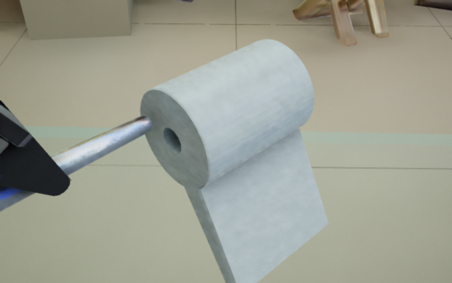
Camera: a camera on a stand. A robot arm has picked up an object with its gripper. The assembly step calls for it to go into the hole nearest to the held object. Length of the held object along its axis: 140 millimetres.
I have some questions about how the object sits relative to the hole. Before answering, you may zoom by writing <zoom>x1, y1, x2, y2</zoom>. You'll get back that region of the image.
<zoom>90, 60, 220, 190</zoom>
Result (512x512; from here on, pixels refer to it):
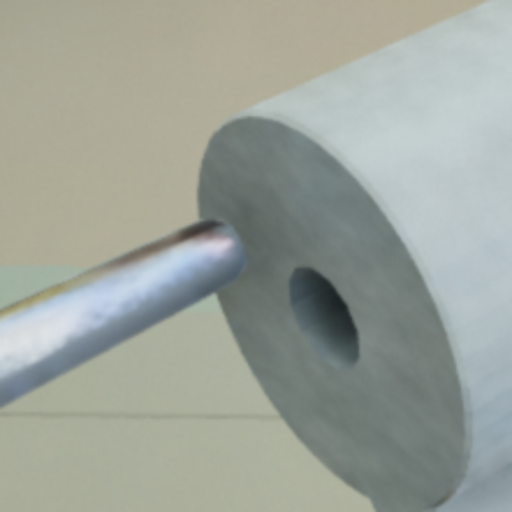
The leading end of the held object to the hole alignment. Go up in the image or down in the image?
Down
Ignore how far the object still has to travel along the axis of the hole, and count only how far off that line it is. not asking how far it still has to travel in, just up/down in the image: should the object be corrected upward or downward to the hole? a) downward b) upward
a
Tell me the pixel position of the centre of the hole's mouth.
(323,318)
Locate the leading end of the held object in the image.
(233,242)
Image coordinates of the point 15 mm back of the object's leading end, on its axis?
(104,306)
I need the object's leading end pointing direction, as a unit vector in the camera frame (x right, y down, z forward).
[0.73, -0.42, 0.54]
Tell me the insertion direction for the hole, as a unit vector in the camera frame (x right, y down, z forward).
[0.73, -0.42, 0.53]
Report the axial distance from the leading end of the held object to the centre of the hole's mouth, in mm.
5.6
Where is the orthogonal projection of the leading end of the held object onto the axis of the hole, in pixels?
(279,342)
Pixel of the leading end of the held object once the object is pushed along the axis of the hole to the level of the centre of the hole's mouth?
(279,220)
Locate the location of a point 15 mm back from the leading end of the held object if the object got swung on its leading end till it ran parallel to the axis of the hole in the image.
(104,305)
